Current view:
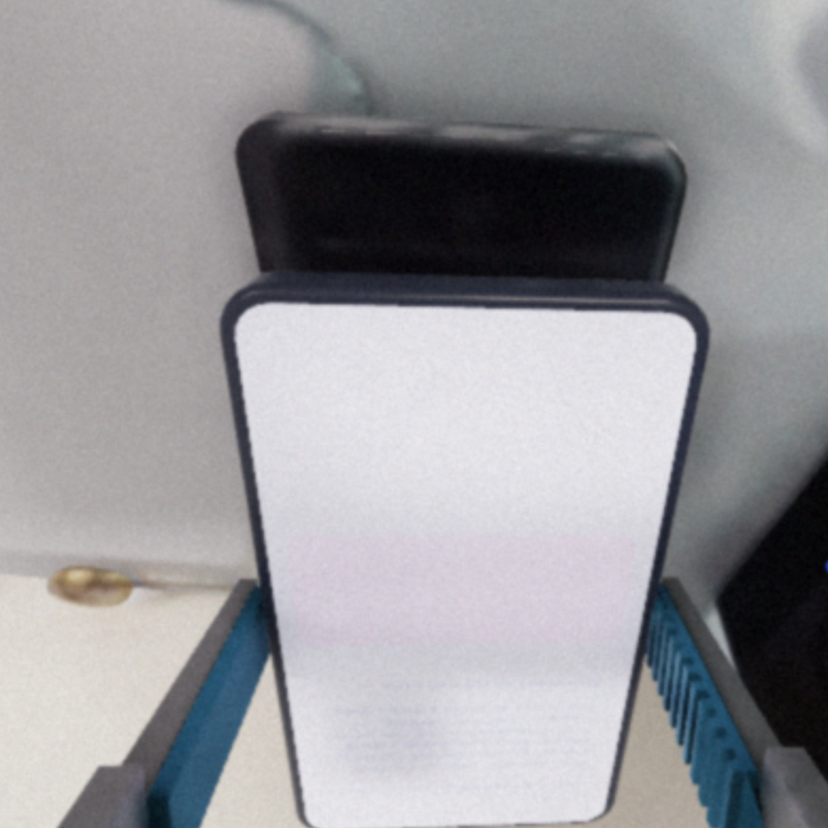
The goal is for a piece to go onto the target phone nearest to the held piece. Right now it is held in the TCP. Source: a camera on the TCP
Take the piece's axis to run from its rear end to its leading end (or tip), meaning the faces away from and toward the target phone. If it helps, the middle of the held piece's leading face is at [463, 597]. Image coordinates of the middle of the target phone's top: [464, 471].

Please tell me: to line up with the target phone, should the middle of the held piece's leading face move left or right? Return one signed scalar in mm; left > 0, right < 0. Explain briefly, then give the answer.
Leading end at [463, 597], target phone at [464, 471]
Gap along the axis ≈ 32.5 mm
Pushed straight on, it lands at [465, 482]
Its miss has a component of 0.5 px right
Scale that way ≈ 3.86 px/mm
Offset = 0.5 / 3.86 = 0.1 mm
So: 0.1
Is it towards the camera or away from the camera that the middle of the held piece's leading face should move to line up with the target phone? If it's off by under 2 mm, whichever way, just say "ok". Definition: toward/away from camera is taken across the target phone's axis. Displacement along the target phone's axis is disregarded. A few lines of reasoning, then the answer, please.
Leading end at [463, 597], target phone at [464, 471]
Gap along the axis ≈ 32.5 mm
Pushed straight on, it lands at [465, 482]
Its miss has a component of 10.6 px away from the camera
Scale that way ≈ 2.56 px/mm
Offset = 10.6 / 2.56 = 4.1 mm
So: Towards
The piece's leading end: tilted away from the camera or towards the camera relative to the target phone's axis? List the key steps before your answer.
Leading end at [463, 597]
10 mm back along its center line: [463, 635]
If it were straight, that would be at [463, 641]
The difference has a component of 4.9 px towards the camera
At about 2.45 px/mm, that's 4.9 / 2.45 = 2.0 mm
Its rear end leans asin(2.0 / 10) = 12° that way, so its leading end points away from the camera
So: Away
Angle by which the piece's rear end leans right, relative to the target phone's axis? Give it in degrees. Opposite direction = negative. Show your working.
Leading end at [463, 597]
10 mm back along its center line: [463, 635]
If it were straight, that would be at [463, 641]
The difference has a component of 0.2 px right
At about 4.81 px/mm, that's 0.2 / 4.81 = 0.0 mm
Its rear end leans asin(0.0 / 10) = 0° that way
So: 0
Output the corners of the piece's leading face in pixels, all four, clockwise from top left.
[224, 266], [706, 280], [606, 794], [304, 805]
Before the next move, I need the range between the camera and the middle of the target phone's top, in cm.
17.0 cm
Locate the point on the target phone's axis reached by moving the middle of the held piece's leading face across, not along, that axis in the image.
[463, 586]
